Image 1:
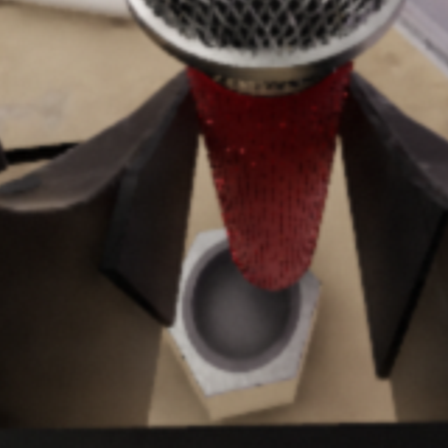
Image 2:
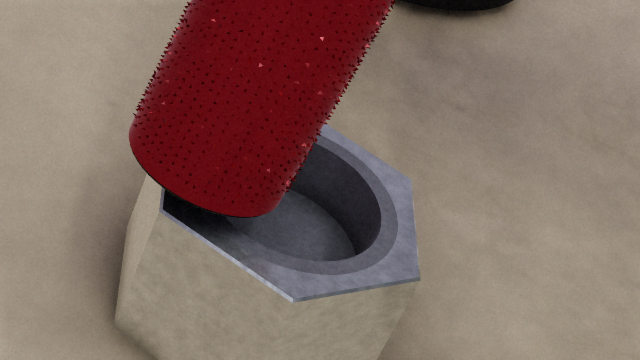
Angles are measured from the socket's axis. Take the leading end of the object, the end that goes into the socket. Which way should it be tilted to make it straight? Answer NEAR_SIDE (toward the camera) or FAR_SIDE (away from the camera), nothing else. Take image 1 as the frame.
NEAR_SIDE

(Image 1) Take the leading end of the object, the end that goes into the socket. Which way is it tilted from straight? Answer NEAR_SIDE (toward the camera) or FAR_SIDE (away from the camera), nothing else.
FAR_SIDE

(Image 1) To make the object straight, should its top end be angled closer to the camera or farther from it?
It should be angled farther from the camera.

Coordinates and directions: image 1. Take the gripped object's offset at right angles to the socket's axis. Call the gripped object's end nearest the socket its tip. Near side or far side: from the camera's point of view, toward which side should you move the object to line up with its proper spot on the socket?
Near side

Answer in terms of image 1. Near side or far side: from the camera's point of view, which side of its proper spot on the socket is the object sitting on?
Far side

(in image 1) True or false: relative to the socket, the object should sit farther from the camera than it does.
False

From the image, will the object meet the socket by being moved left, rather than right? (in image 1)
Yes

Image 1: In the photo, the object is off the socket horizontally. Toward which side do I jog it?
The left side

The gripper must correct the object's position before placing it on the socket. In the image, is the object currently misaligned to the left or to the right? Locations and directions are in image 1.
To the right
